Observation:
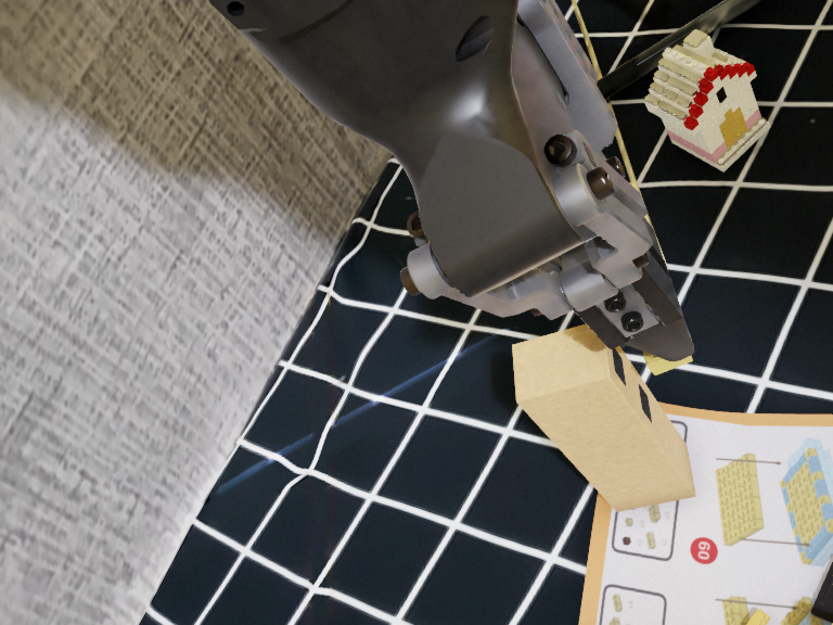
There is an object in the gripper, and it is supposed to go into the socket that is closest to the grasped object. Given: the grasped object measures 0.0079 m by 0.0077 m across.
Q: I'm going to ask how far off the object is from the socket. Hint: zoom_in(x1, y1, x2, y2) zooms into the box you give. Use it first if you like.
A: zoom_in(570, 310, 680, 420)
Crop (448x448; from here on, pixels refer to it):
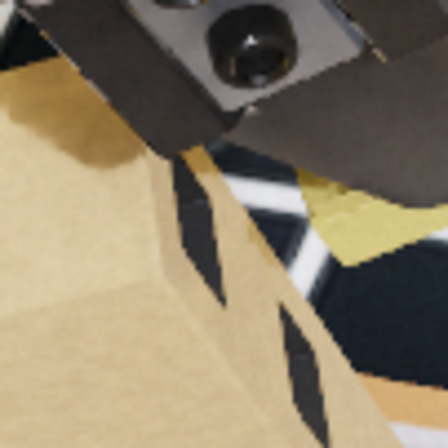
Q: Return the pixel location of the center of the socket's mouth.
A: [196, 223]
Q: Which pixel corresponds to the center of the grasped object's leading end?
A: [312, 198]
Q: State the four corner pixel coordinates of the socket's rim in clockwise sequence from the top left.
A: [167, 139], [209, 199], [225, 307], [183, 248]
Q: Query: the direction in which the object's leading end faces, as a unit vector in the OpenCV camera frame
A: [-0.83, 0.39, 0.40]
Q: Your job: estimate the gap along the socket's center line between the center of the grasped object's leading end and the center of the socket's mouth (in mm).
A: 8.5
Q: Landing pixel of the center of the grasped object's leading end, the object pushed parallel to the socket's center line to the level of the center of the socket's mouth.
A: [197, 228]
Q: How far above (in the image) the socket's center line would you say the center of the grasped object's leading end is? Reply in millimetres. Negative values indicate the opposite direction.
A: -0.4
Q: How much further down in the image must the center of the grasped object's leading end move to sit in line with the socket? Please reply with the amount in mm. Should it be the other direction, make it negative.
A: -0.4
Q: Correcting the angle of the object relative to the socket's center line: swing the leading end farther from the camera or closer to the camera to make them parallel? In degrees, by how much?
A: 2.1° closer
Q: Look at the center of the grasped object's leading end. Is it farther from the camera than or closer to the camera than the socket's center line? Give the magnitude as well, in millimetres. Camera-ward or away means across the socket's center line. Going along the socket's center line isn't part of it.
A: 0.4 mm closer
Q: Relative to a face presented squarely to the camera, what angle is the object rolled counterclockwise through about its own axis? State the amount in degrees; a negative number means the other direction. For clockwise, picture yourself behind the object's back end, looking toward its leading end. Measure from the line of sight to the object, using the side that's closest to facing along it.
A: -35.0
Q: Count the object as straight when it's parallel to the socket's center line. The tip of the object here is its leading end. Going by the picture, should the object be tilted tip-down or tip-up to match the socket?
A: tip-up
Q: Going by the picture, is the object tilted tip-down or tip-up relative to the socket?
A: tip-down
